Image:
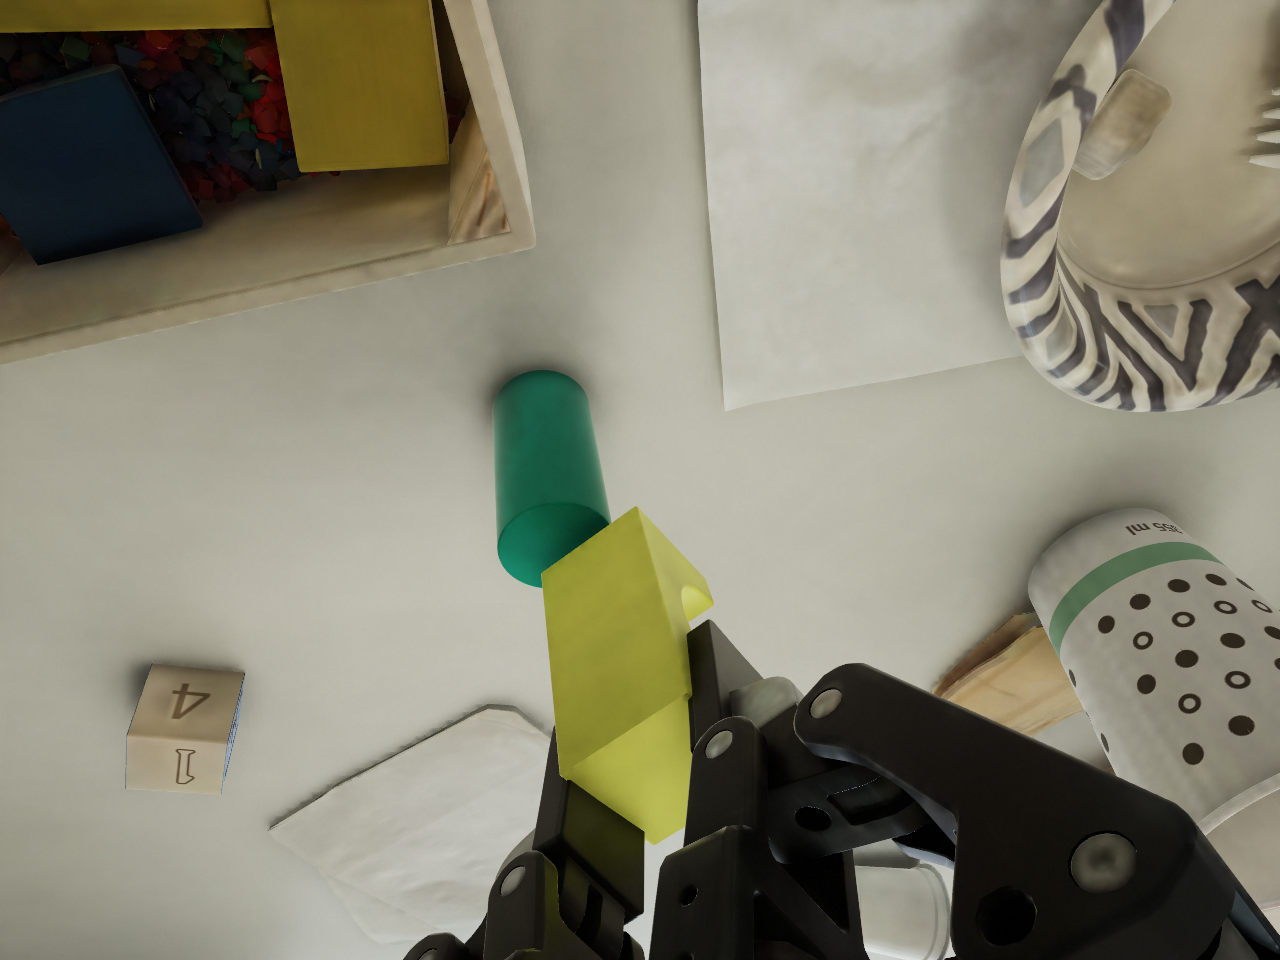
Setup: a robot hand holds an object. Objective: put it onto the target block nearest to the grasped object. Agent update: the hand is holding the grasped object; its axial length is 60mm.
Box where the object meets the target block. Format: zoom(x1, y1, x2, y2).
zoom(360, 440, 820, 900)
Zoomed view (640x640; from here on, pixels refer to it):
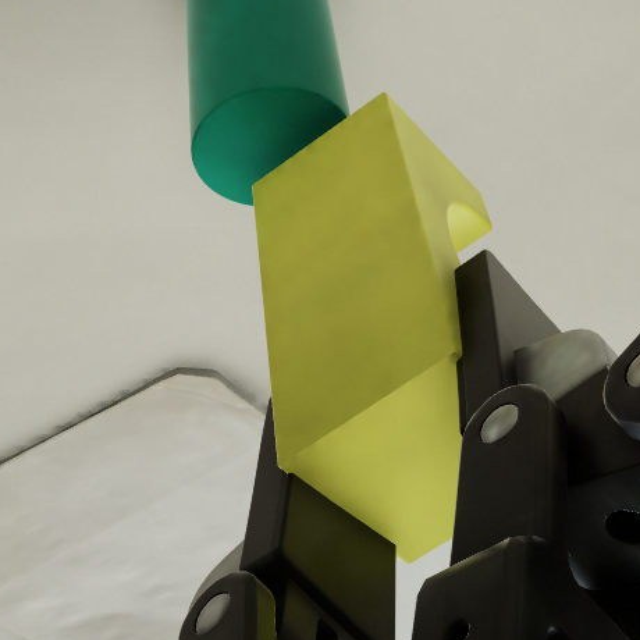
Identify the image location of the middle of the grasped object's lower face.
(368, 189)
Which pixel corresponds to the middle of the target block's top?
(273, 150)
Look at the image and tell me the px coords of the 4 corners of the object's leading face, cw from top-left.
(250, 186), (385, 90), (482, 192), (352, 280)
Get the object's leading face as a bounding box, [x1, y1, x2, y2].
[250, 90, 482, 280]
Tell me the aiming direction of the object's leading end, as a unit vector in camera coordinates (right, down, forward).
[-0.15, -0.51, 0.85]
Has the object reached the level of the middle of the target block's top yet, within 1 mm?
No
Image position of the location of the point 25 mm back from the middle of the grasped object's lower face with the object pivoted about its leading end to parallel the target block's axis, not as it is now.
(389, 300)
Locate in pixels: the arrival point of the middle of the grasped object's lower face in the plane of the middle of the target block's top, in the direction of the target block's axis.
(362, 158)
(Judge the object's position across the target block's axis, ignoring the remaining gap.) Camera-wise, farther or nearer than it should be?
Farther
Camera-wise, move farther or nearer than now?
Nearer
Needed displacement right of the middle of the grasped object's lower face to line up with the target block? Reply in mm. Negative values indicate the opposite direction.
-15
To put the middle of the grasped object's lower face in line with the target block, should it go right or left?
Left
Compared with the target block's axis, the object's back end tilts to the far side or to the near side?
Near side
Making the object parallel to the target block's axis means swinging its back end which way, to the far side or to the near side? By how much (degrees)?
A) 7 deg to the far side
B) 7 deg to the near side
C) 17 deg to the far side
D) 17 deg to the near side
A
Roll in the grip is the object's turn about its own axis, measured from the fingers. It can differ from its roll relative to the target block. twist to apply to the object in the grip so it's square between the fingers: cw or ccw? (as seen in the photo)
ccw
